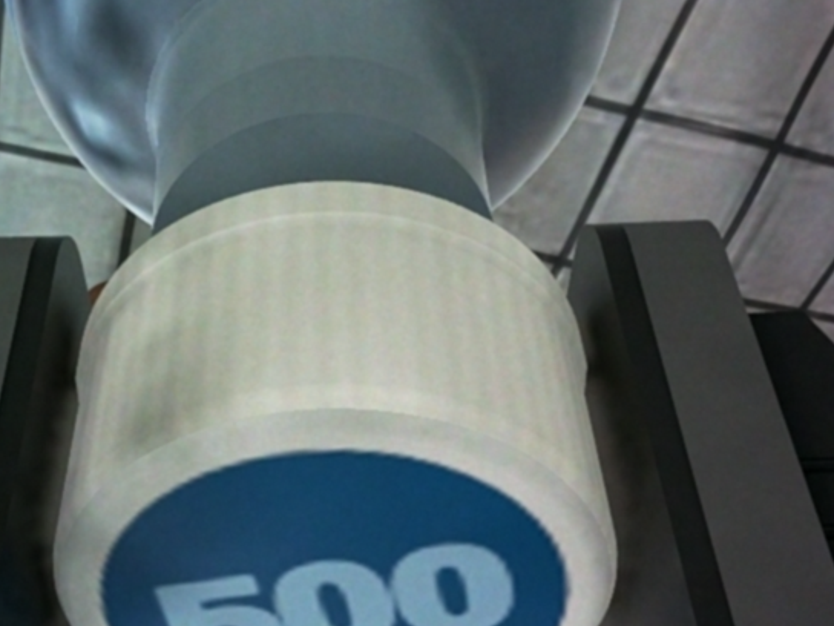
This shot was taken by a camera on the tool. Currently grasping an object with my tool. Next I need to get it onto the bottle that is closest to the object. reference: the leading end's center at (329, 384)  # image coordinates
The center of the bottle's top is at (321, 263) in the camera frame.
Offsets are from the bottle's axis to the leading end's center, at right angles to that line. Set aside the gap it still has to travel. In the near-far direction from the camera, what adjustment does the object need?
Move it farther from the camera.
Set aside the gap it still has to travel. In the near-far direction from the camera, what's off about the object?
It's too near the camera.
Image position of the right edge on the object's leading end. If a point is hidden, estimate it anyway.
(580, 378)
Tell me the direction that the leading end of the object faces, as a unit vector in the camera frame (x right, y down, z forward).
[0.02, -0.71, 0.71]
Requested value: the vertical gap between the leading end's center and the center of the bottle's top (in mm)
14.8
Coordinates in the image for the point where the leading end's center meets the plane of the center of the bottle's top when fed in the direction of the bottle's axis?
(323, 241)
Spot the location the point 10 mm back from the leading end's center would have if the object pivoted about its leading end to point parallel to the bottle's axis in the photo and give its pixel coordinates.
(333, 505)
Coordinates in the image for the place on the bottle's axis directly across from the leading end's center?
(326, 407)
